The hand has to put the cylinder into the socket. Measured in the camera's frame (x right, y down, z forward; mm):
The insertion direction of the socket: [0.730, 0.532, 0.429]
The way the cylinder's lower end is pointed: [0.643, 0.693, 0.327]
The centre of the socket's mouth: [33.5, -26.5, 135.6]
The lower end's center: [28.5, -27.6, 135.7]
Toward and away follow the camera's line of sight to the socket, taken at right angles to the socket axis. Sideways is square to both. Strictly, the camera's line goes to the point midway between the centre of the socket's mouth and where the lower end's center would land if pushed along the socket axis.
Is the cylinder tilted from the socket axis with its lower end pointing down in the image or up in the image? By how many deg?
8° down
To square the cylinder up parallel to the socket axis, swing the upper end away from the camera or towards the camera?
Towards
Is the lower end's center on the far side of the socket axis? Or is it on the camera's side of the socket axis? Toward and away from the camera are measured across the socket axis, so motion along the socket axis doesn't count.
Far side
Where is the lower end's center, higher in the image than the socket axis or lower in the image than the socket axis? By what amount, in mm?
2.6 mm lower
